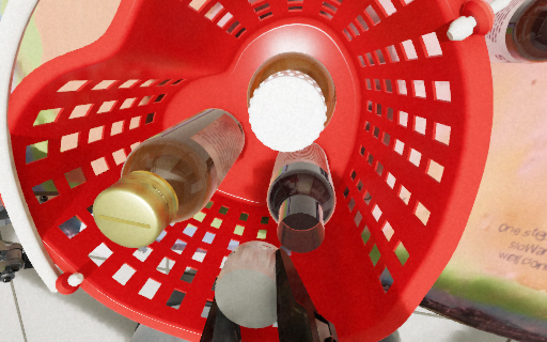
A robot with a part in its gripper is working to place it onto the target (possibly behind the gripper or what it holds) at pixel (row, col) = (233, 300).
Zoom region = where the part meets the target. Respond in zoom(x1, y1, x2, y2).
zoom(160, 140, 360, 340)
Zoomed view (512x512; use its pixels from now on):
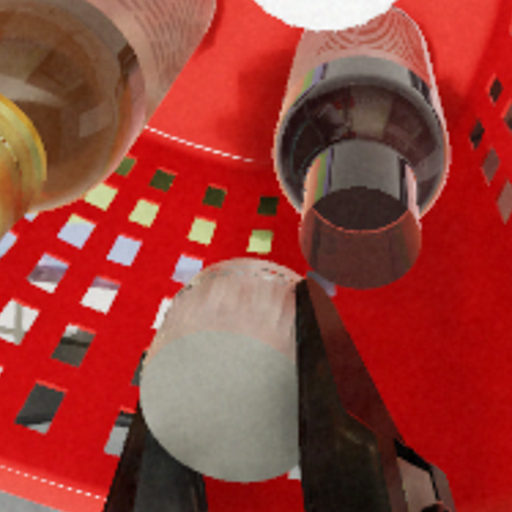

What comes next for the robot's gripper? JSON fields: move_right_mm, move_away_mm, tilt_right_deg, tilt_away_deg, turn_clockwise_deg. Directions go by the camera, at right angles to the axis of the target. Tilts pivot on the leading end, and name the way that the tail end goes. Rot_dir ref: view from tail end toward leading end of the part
{"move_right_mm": 18.6, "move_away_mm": -13.4, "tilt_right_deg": 4, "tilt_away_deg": 4, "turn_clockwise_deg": 0}
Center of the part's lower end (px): [254, 328]
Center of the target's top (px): [359, 239]
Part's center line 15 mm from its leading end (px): [236, 384]
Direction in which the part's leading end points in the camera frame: [0.16, -0.30, 0.94]

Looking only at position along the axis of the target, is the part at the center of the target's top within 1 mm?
No
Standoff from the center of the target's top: 14.2 mm
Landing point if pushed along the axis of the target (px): [263, 281]
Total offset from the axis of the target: 22.9 mm
